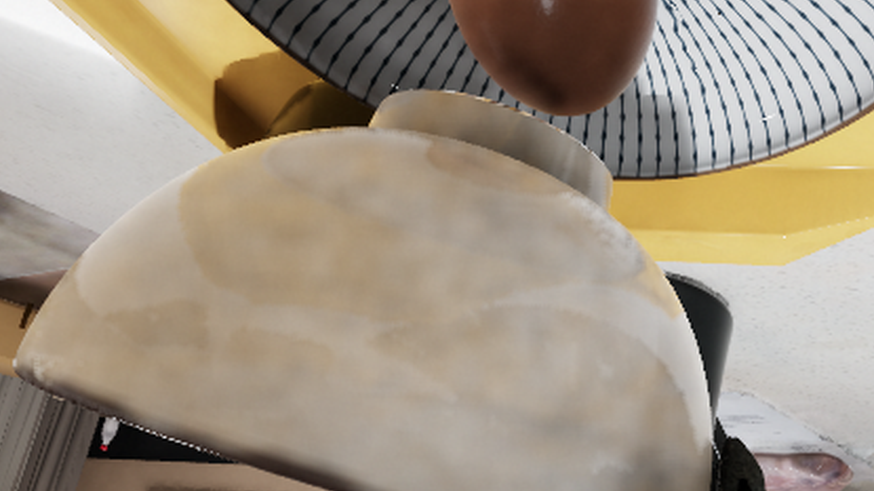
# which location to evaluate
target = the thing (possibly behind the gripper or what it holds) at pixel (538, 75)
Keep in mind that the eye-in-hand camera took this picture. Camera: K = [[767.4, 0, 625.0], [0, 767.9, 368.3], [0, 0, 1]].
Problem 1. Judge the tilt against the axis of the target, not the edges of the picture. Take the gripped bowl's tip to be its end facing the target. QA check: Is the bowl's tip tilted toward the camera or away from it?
The tip is tilted 11° toward the camera.
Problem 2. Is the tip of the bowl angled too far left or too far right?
Too far right
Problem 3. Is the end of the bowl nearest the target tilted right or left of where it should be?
right
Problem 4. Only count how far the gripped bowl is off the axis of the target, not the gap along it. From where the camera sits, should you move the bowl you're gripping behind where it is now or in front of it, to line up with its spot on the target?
In front
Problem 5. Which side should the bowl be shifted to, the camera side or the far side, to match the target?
The camera side, 4.7 mm.
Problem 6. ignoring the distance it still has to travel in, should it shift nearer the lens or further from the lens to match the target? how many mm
nearer the lens, 4.7 mm
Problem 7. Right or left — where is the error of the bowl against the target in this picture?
Left
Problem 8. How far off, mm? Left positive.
4.9 mm
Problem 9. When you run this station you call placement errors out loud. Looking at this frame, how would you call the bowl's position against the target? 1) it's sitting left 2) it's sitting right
1
